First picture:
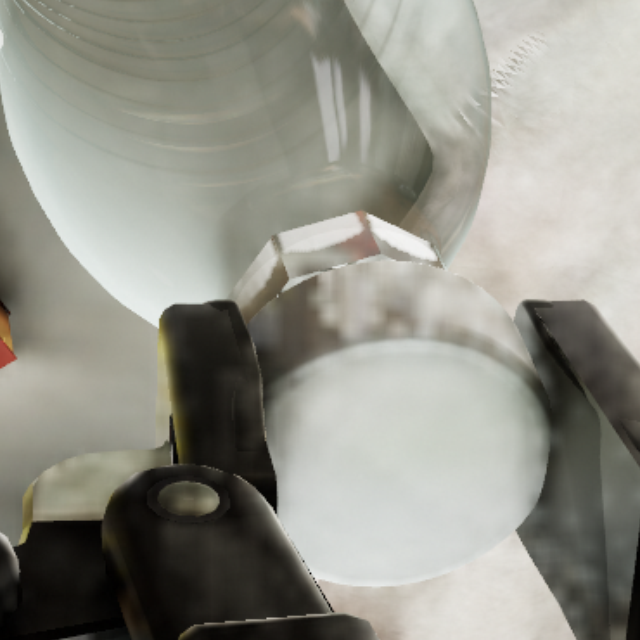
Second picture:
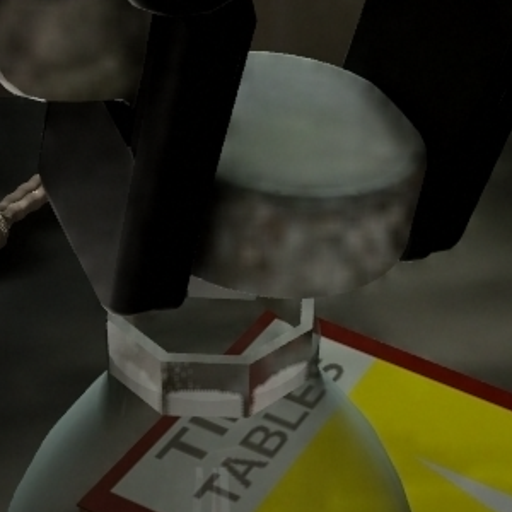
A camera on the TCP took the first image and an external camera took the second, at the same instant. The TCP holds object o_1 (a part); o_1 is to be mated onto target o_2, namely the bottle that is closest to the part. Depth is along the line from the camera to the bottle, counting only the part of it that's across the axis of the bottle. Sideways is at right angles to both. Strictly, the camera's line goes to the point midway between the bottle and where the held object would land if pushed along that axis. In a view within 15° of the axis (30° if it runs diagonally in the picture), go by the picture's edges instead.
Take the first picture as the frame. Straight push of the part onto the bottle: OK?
No. Swing the part's rear end 2.9° to the right and 4.8° away from the viewer, pivoting on its leading end. Shift the part 8 mm away from the viewer. Then push it straight on.
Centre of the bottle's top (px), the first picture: (352, 353)
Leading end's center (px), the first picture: (371, 393)
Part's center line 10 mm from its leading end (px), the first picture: (389, 456)
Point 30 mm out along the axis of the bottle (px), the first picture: (429, 549)
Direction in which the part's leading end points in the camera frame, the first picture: [-0.03, -0.55, 0.84]
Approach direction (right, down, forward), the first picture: [-0.11, -0.59, 0.80]
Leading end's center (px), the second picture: (272, 211)
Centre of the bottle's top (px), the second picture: (215, 296)
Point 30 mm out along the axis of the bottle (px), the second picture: (219, 69)
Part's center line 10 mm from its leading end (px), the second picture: (286, 133)
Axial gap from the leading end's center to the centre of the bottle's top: 16 mm
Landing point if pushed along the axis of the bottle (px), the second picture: (267, 327)
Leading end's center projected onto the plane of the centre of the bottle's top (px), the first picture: (332, 295)
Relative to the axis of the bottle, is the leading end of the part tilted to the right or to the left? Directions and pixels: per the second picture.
Left
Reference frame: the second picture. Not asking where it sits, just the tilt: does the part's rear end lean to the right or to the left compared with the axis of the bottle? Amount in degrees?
Right, 5.6°
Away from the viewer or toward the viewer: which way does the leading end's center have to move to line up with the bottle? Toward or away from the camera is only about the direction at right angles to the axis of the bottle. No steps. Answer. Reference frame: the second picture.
Away
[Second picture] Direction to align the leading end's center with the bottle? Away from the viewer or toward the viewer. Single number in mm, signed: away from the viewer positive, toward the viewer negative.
5
